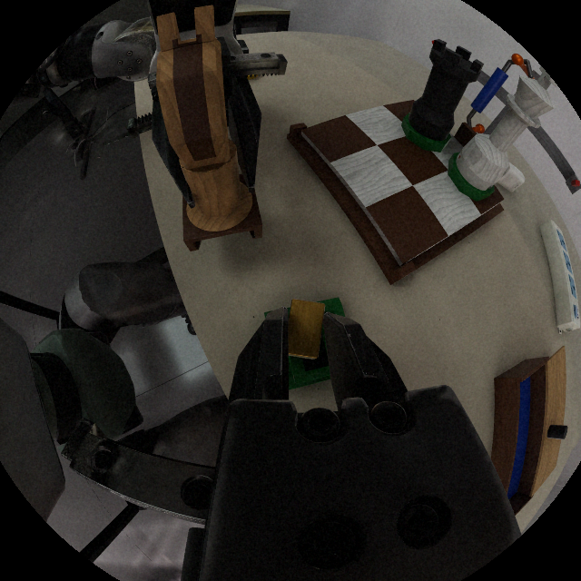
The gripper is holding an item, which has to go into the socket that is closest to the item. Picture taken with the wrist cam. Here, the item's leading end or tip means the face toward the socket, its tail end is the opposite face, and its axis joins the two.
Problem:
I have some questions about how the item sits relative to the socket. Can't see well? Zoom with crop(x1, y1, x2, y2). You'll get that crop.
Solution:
crop(230, 270, 380, 420)
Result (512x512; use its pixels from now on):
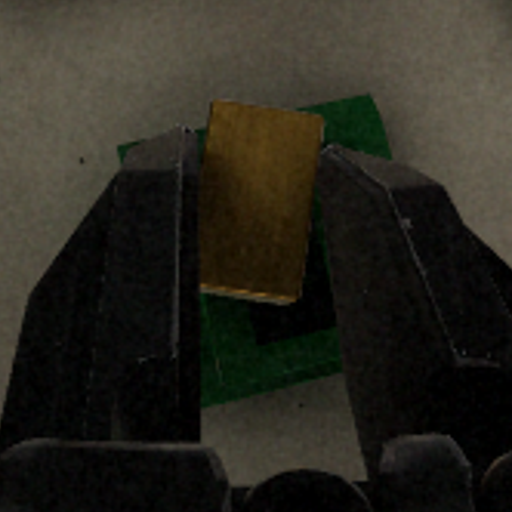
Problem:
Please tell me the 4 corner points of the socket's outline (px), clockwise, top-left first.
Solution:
(218, 183), (327, 159), (368, 329), (259, 359)
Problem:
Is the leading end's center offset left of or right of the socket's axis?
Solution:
left
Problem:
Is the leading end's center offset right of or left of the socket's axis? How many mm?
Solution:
7.3 mm left
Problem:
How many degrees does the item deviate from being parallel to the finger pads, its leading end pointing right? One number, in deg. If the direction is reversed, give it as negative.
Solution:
0
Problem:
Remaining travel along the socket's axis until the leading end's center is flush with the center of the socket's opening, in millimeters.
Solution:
Hard to tell from nearly end-on: about 0 to 9 mm. A look from the side would settle it.
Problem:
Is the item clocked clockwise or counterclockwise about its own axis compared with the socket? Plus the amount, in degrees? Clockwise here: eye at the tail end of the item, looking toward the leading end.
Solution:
22 degrees clockwise
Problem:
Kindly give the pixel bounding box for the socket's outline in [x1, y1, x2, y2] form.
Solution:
[218, 159, 368, 359]
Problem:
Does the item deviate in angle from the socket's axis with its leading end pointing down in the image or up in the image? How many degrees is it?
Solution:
3 degrees down
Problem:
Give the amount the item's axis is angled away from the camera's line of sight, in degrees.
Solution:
9
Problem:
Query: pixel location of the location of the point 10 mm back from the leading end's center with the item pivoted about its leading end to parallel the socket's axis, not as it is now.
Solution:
(260, 205)
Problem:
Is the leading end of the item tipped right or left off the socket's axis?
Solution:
right
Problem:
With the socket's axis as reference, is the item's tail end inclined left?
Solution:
yes
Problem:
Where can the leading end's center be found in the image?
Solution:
(248, 212)
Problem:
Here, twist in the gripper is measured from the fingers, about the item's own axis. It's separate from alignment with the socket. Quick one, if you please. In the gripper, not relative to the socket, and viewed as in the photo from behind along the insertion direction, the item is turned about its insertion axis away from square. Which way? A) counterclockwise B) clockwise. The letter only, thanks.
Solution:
B
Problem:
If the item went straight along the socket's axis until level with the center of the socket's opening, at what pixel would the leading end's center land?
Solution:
(247, 213)
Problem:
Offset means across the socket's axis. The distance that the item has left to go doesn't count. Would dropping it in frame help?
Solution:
Yes
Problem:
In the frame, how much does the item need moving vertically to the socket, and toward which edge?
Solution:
6.8 mm, toward the bottom edge
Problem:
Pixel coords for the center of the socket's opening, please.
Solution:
(294, 257)
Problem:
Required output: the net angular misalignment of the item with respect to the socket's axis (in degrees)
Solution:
6
